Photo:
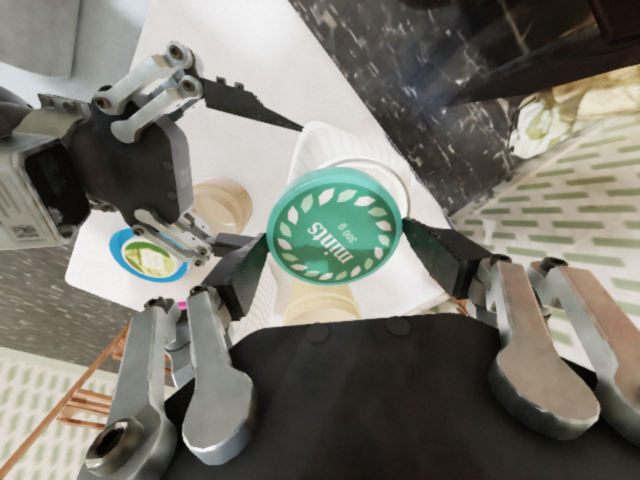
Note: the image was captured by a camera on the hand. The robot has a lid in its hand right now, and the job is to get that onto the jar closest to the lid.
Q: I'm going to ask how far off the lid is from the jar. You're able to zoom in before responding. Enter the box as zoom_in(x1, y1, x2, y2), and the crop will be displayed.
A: zoom_in(190, 60, 450, 320)
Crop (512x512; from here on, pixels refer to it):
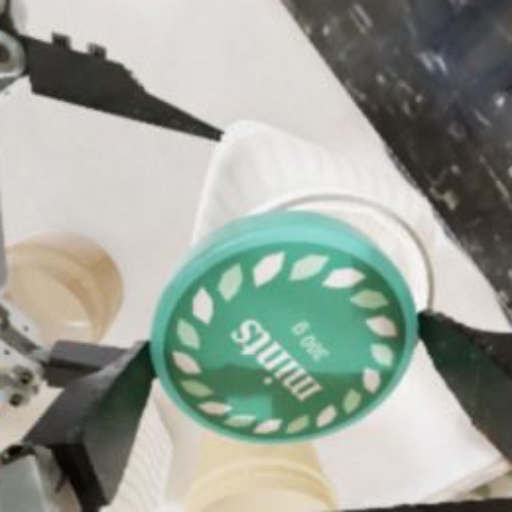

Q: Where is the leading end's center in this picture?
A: x=281, y=337

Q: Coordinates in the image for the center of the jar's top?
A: x=318, y=317

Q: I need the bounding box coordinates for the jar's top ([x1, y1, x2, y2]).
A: [202, 194, 434, 405]

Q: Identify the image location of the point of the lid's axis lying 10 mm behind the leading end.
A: x=284, y=353

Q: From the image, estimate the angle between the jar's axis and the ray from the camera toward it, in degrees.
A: 29

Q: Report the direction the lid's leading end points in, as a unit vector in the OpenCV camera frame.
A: [-0.05, -0.59, 0.80]

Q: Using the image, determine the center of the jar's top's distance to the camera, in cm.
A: 14.3 cm

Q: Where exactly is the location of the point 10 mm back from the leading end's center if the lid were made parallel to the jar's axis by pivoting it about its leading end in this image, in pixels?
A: x=284, y=352

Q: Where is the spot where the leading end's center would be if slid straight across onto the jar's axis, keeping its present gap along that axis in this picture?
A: x=323, y=328

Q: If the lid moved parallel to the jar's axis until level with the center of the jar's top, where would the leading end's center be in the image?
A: x=278, y=326

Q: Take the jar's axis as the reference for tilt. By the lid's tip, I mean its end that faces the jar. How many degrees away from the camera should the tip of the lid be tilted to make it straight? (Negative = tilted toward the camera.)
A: 4°

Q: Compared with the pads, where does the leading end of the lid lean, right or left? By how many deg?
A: 0 degrees

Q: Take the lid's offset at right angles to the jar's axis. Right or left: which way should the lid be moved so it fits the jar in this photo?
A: right

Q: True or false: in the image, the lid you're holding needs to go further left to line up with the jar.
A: False
